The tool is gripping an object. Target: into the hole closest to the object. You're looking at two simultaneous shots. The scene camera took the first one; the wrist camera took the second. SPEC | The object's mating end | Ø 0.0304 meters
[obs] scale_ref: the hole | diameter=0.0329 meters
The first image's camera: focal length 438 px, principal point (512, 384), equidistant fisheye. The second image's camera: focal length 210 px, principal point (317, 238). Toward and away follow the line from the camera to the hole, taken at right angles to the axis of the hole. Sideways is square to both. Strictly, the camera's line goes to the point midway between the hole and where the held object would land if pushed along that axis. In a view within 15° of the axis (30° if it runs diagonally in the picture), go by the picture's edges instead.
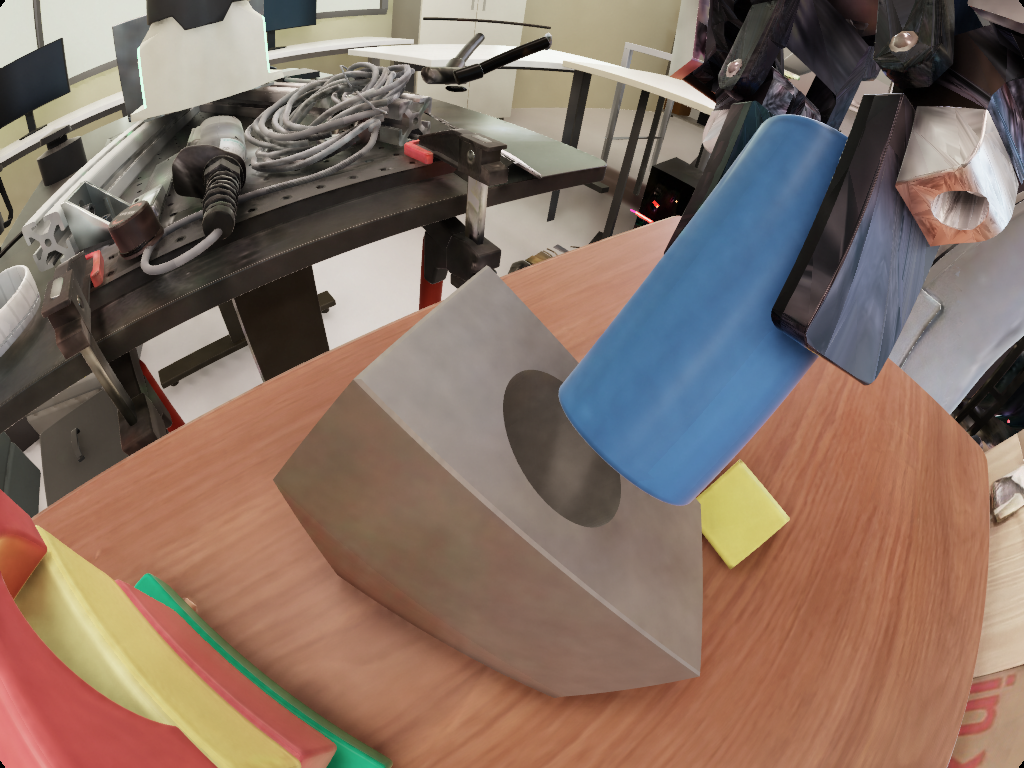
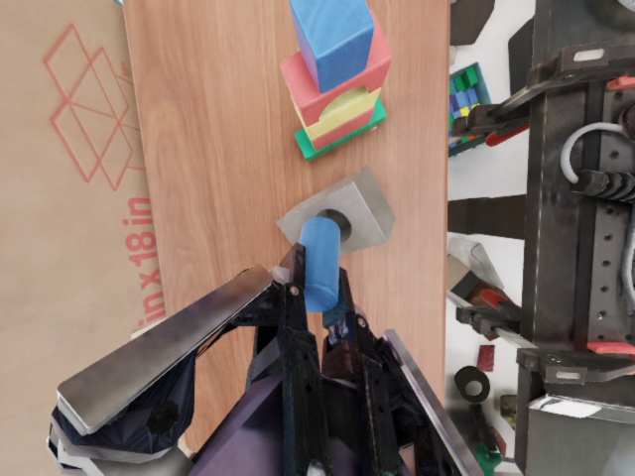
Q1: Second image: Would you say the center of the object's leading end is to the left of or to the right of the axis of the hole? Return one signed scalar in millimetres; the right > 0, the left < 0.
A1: -4.7
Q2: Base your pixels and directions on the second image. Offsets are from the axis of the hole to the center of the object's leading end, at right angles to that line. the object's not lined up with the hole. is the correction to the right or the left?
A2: to the right
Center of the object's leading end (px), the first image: (625, 444)
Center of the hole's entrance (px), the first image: (568, 445)
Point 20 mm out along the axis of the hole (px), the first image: (656, 392)
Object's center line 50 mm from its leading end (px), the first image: (803, 216)
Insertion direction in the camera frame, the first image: [-0.68, 0.50, 0.54]
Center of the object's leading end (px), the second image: (321, 231)
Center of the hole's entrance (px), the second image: (332, 226)
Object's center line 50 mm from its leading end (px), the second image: (314, 285)
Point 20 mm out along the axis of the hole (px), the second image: (322, 240)
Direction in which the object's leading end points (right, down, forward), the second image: [0.09, -0.67, 0.73]
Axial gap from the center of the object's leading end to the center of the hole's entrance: 10.7 mm
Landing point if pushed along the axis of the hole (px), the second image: (326, 224)
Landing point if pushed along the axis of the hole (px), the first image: (578, 470)
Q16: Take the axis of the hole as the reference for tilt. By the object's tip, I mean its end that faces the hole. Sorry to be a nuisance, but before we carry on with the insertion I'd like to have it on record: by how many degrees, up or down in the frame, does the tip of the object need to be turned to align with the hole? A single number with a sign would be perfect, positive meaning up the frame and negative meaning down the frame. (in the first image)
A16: +18.7°
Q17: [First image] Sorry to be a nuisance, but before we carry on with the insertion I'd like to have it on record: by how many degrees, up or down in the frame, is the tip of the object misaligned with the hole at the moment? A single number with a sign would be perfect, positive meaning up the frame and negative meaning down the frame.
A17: -18.7°
